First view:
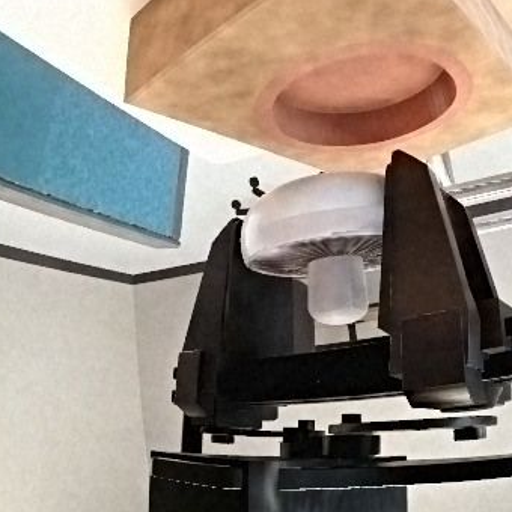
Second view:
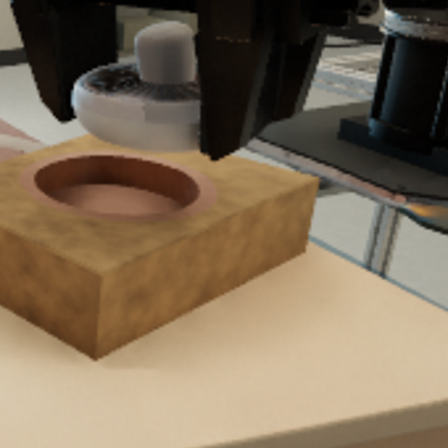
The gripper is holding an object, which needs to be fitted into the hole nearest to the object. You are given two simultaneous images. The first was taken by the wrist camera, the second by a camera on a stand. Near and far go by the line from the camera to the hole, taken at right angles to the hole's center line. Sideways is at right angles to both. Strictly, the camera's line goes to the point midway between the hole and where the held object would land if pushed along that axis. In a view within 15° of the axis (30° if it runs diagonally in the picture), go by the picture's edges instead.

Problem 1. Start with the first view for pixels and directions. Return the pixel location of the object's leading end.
(331, 193)
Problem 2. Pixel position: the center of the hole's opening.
(365, 106)
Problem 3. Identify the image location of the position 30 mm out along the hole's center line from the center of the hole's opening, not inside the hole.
(384, 218)
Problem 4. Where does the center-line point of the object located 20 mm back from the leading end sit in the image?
(340, 270)
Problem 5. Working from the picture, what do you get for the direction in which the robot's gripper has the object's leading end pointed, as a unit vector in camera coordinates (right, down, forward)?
[-0.11, -0.94, 0.33]
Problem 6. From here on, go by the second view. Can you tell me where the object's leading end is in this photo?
(158, 135)
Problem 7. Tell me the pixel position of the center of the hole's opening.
(113, 182)
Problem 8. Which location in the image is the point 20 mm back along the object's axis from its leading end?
(164, 68)
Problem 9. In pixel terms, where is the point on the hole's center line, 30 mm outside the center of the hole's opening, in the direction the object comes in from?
(121, 91)
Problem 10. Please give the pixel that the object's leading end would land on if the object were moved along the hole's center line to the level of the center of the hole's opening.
(152, 196)
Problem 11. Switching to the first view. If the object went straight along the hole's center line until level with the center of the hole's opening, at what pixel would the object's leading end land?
(322, 125)
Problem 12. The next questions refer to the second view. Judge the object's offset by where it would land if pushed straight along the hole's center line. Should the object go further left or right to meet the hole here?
left
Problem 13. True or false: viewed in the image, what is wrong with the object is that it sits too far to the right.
True
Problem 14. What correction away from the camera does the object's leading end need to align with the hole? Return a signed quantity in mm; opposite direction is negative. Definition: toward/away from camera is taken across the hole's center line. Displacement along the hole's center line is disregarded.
+8.5
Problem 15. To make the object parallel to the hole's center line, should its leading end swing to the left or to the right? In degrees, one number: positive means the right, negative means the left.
-1
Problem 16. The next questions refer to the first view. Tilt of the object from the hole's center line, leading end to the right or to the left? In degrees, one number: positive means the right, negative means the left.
0
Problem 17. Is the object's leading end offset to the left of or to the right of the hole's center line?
Left
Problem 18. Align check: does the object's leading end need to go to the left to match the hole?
No
